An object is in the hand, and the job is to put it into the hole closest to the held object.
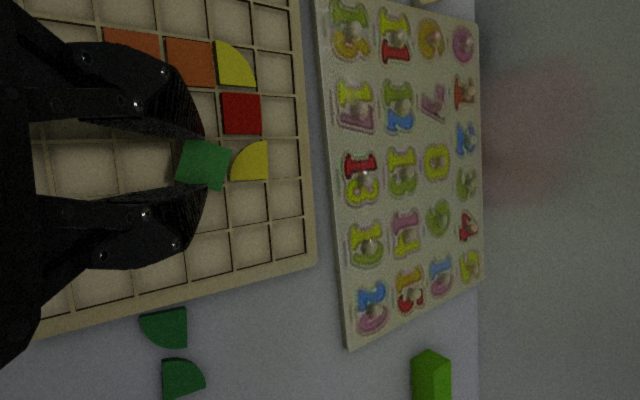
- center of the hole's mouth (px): (200, 163)
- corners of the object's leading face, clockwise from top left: (186, 135), (231, 150), (219, 191), (173, 179)
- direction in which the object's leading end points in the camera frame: [-0.44, -0.09, 0.89]
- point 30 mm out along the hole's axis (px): (215, 162)
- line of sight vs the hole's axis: 15°
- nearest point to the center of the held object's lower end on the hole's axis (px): (206, 163)
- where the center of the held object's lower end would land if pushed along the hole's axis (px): (197, 164)
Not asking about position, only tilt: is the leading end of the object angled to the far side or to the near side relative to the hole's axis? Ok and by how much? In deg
far side, 9°
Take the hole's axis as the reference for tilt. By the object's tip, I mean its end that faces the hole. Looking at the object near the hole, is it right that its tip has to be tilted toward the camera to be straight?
Yes
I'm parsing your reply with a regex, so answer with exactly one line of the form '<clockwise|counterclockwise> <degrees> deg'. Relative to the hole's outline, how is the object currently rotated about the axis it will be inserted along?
clockwise 21 deg
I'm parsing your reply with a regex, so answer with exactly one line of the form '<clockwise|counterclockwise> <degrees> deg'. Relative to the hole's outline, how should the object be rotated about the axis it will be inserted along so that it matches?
counterclockwise 21 deg
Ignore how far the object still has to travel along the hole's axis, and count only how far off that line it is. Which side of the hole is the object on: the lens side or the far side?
the lens side
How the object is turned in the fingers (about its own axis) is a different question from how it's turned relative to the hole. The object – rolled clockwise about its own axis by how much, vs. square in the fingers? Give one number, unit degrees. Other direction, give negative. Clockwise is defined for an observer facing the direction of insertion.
18
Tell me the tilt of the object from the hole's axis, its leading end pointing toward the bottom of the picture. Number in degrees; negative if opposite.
0
